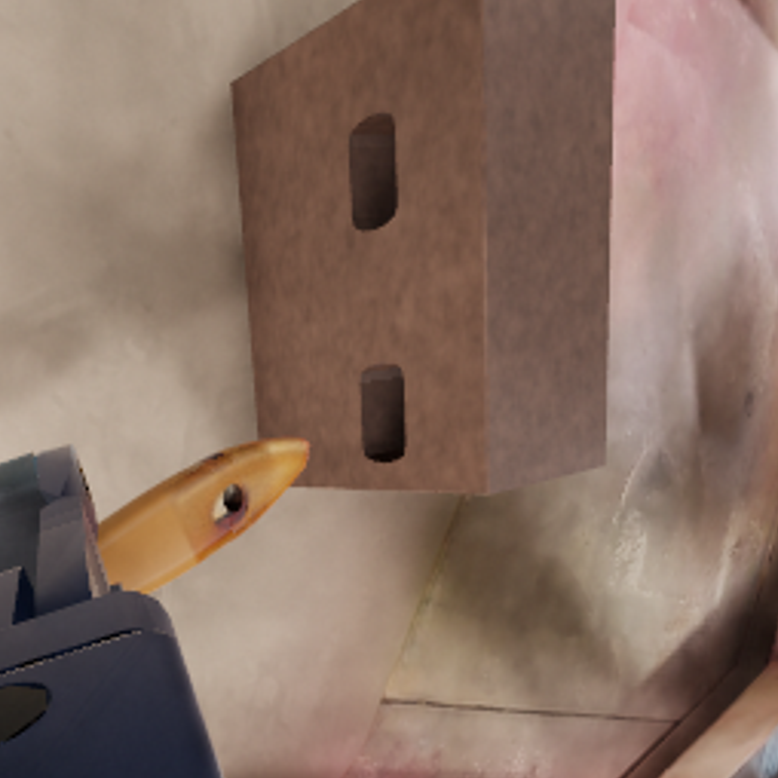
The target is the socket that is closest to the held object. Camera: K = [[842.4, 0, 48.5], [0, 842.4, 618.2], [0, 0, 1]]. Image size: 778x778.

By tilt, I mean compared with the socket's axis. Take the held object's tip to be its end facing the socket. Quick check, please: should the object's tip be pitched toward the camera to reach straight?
Yes
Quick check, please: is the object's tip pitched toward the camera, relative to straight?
No
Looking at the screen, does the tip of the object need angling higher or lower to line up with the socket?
Lower
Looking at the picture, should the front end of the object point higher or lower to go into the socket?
lower
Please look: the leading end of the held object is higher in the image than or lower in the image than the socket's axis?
lower
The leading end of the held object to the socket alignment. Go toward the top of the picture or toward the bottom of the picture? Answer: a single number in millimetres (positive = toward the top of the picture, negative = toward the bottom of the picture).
4.0
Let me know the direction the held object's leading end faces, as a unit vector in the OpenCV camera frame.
[0.76, -0.48, 0.44]
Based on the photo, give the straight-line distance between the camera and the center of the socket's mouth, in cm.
23.9 cm
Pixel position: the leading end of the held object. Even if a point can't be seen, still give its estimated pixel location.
[305, 444]
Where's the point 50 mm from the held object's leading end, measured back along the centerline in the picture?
[163, 533]
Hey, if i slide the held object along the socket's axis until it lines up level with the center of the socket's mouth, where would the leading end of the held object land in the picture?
[382, 429]
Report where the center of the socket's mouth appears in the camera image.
[382, 413]
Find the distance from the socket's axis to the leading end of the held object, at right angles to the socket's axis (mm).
4.0 mm
